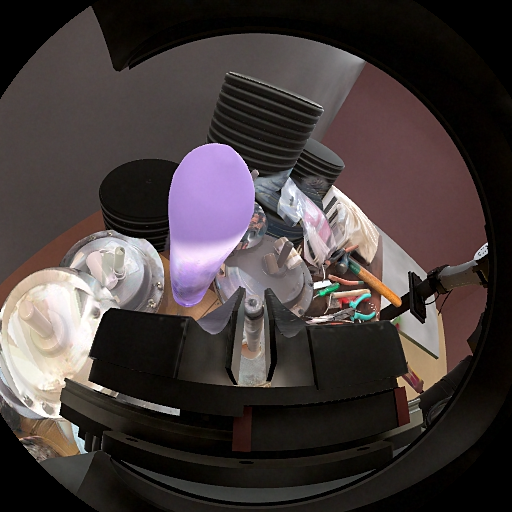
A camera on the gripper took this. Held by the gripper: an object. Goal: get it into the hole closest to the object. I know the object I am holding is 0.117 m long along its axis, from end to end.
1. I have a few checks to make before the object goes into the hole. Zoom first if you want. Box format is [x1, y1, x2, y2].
[210, 290, 310, 390]
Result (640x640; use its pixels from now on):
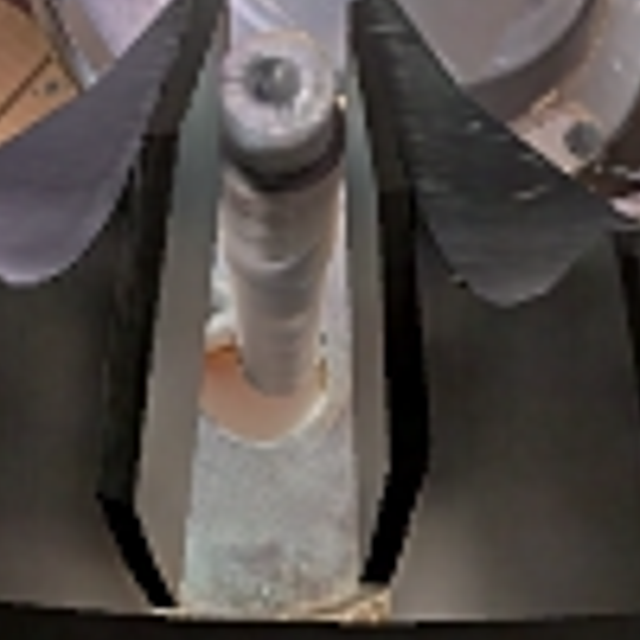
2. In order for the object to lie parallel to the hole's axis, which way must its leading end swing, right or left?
Left
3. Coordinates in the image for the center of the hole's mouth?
(259, 371)
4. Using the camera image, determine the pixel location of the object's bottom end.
(278, 359)
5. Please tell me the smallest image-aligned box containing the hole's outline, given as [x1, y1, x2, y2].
[188, 302, 329, 441]
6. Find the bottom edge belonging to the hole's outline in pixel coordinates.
(259, 442)
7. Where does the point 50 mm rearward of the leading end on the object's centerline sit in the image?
(278, 278)
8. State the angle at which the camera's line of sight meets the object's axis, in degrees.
14 degrees
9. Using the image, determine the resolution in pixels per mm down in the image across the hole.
5.1
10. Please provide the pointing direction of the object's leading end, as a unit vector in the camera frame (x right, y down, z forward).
[-0.01, 0.63, 0.78]
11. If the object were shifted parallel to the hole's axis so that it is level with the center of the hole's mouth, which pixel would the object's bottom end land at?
(259, 371)
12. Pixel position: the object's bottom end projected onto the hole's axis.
(278, 359)
